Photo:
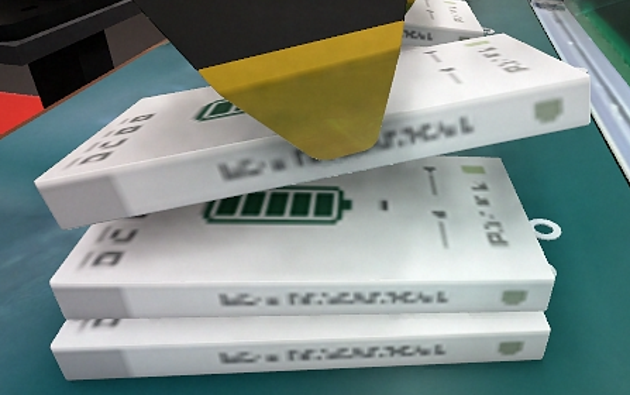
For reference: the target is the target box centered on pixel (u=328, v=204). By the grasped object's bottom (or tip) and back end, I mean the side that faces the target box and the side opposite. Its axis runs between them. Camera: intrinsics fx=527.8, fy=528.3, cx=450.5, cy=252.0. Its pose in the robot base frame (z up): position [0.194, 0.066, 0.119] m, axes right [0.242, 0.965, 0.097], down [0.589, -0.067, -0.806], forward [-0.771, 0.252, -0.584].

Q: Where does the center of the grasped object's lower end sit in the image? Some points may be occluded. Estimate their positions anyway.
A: (337, 130)
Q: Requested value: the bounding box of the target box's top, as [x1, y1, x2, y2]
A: [44, 145, 557, 283]
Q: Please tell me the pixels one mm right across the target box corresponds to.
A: 3.1
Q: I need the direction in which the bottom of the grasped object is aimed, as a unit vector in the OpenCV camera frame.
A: [0.14, 0.85, 0.51]
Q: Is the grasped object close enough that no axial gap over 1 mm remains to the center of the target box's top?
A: no
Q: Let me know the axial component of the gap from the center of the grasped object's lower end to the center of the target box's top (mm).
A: 23.2
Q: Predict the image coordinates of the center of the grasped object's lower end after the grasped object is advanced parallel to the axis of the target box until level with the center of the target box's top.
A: (339, 195)
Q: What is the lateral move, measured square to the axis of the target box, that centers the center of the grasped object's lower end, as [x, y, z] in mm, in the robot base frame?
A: [5.5, -3.9, 0.0]
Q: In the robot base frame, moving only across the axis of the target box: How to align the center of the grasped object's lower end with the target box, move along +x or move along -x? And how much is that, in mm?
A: 5.5 mm +x
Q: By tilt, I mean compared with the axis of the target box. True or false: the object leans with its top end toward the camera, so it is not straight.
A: False
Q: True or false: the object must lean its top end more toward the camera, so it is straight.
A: True
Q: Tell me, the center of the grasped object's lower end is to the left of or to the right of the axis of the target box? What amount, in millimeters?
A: 3.7 mm right
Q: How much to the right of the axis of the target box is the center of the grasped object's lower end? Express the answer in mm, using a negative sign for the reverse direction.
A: 3.7
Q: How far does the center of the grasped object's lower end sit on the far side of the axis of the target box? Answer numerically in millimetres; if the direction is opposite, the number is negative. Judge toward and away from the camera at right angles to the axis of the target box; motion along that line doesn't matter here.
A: 5.7
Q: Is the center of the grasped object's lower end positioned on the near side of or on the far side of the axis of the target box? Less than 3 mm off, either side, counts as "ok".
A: far side
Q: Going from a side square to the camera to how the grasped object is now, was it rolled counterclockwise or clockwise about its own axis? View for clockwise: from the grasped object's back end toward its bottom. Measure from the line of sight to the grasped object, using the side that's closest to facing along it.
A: clockwise
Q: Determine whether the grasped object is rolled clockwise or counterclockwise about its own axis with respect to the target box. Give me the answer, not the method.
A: counterclockwise
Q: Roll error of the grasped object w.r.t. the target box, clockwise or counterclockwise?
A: counterclockwise
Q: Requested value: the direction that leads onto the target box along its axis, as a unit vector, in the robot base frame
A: [0.00, 0.00, -1.00]
